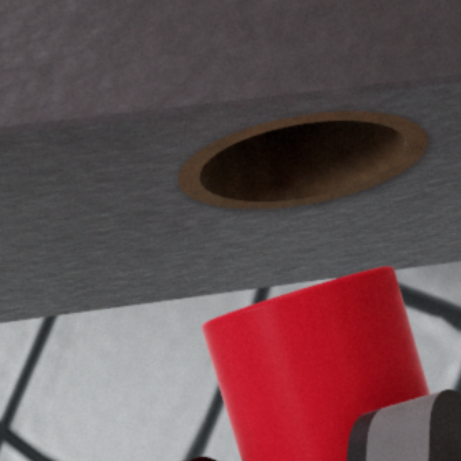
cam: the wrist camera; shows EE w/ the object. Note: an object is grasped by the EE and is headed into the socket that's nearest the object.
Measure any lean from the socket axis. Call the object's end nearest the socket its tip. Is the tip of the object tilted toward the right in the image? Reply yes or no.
no
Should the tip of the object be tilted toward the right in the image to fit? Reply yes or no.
yes
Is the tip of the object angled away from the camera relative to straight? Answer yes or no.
no
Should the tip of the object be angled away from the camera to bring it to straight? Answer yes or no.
yes
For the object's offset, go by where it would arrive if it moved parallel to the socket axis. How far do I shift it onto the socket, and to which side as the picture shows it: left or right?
2.4 mm to the right
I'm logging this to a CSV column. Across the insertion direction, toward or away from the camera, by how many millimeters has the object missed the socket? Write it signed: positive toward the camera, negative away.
10.2
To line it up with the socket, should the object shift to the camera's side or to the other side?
the other side
